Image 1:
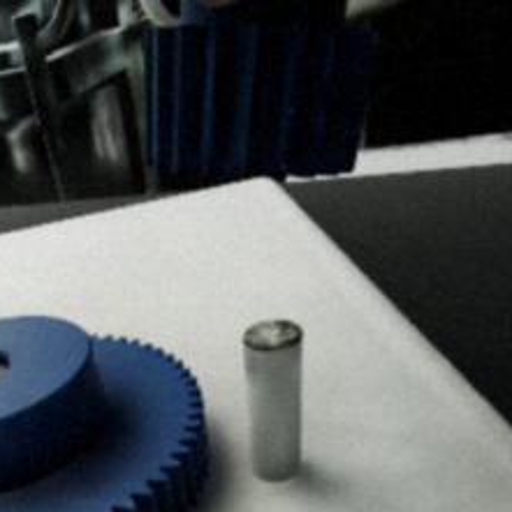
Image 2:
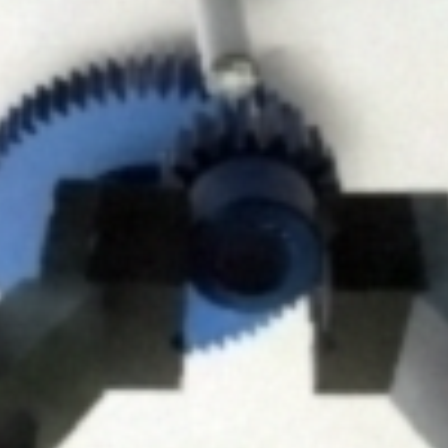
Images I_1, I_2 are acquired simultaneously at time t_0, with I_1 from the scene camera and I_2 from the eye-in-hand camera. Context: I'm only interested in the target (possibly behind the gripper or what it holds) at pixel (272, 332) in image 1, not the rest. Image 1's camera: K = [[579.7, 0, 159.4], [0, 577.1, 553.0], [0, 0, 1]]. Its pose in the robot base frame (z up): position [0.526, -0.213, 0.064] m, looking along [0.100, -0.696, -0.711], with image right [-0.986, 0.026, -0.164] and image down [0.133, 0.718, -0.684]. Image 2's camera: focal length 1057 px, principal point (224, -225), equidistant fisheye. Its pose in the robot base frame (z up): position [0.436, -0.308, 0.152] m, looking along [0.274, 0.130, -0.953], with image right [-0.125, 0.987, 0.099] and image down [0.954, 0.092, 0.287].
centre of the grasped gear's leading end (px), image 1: (248, 165)
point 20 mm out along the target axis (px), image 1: (267, 149)
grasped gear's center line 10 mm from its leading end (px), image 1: (259, 38)
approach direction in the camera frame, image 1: [0.16, 0.68, 0.71]
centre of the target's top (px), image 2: (233, 78)
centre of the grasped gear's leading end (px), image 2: (247, 173)
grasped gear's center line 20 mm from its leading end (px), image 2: (253, 256)
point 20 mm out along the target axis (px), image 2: (250, 166)
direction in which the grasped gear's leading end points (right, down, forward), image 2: [-0.01, -0.10, 1.00]
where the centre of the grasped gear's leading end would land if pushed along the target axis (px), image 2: (231, 91)
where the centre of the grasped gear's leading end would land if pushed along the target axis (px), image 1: (256, 335)

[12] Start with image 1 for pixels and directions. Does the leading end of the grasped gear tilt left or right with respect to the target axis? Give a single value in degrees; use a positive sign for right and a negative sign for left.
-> -9

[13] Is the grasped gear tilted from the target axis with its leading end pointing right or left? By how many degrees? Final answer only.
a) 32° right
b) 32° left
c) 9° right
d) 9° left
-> d

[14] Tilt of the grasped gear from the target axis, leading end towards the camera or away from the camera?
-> towards

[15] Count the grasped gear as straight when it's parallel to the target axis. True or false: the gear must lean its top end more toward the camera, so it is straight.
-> True

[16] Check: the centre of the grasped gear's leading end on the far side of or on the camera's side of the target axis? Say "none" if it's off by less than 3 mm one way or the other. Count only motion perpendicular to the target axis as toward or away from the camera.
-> none

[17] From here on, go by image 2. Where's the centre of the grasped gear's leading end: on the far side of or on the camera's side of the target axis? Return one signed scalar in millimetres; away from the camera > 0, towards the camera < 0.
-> 2.0

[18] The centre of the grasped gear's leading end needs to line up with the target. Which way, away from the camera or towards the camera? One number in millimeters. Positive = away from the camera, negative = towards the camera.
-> -2.0

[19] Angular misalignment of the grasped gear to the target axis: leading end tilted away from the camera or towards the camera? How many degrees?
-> away, 12°

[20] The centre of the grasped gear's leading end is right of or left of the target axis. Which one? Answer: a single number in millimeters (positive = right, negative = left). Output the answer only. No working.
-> -0.5

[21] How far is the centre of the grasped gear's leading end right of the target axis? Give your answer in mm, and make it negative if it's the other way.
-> -0.5
